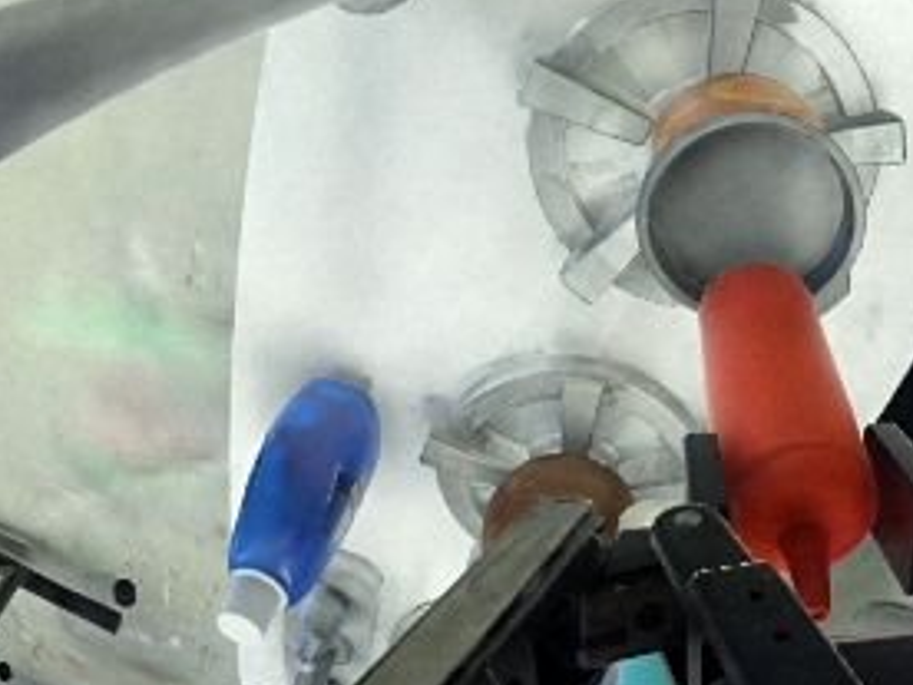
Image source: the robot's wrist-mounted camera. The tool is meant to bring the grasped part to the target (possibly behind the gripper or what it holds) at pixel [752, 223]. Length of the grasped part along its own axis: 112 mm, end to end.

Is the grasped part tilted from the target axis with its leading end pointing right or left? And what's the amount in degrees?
0°
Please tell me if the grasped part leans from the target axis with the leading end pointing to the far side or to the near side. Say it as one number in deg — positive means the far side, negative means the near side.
0
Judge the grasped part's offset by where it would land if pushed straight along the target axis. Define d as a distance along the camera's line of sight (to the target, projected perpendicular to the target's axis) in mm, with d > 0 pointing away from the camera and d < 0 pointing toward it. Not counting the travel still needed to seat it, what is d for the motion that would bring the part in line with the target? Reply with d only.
-27
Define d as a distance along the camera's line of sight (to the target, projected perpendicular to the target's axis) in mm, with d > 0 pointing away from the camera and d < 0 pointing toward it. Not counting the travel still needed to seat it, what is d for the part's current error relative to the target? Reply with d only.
27
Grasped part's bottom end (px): (755, 312)
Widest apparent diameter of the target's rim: 204 px
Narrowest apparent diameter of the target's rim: 189 px
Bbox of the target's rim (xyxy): [648, 123, 852, 313]
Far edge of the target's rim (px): (773, 311)
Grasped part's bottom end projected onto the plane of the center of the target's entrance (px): (754, 308)
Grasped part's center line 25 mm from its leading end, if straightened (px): (765, 357)
